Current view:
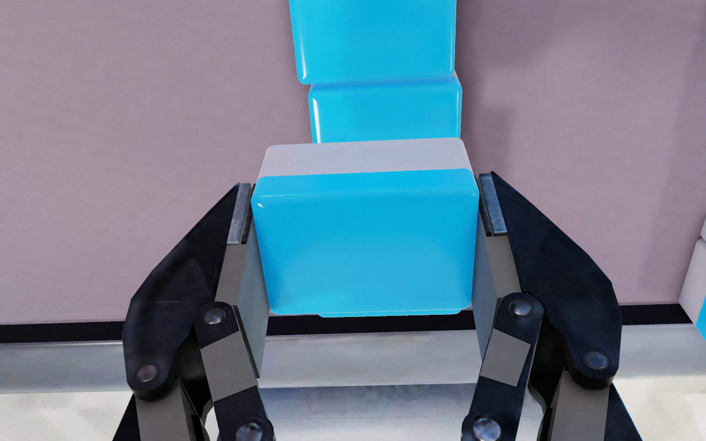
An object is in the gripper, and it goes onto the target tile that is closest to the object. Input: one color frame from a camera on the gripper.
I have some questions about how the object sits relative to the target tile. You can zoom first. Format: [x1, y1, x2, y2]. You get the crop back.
[230, 10, 540, 320]
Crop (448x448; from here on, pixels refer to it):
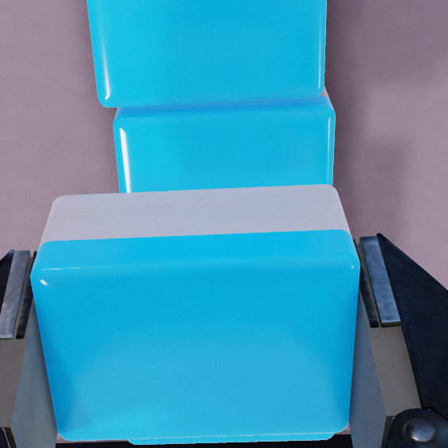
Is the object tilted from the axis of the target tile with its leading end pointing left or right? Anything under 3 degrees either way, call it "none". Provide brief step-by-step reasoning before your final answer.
Leading end at [197, 273]
20 mm back along its center line: [198, 334]
If it were straight, that would be at [196, 331]
The difference has a component of 1.4 px right
At about 5.86 px/mm, that's 1.4 / 5.86 = 0.2 mm
Its back end leans asin(0.2 / 20) = 1° that way, so its leading end points left
Answer: none
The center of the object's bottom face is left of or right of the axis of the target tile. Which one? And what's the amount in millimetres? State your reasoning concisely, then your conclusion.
Leading end at [197, 273], target tile at [225, 186]
Gap along the axis ≈ 46.2 mm
Pushed straight on, it lands at [199, 178]
Its miss has a component of 25.1 px left
Scale that way ≈ 4.2 px/mm
Offset = 25.1 / 4.2 = 6.0 mm
Answer: Left, 6.0 mm
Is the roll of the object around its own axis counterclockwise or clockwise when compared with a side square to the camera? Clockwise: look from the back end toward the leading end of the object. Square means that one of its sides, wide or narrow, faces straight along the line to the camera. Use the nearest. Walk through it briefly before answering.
Across its leading end, its midline runs from [64, 278] to [333, 268]
Square to the camera, that would run from [63, 274] to [332, 273]
So it's rolled about 2° counterclockwise
Answer: Counterclockwise
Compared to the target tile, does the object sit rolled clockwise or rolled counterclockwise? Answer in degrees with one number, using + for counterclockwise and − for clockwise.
0
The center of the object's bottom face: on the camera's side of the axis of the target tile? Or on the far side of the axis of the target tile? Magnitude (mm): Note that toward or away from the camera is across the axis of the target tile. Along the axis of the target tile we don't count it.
Camera's side, 2.4 mm
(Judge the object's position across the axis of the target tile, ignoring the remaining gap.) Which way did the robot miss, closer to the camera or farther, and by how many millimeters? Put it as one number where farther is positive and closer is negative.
-2.4 mm
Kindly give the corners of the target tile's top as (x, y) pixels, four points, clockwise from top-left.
[111, 117], [336, 107], [330, 250], [125, 257]
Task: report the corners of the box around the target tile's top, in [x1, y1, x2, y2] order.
[111, 107, 336, 257]
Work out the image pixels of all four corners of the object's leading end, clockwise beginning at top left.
[51, 192], [337, 180], [329, 346], [76, 354]
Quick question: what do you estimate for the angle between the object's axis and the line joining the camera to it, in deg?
31 degrees
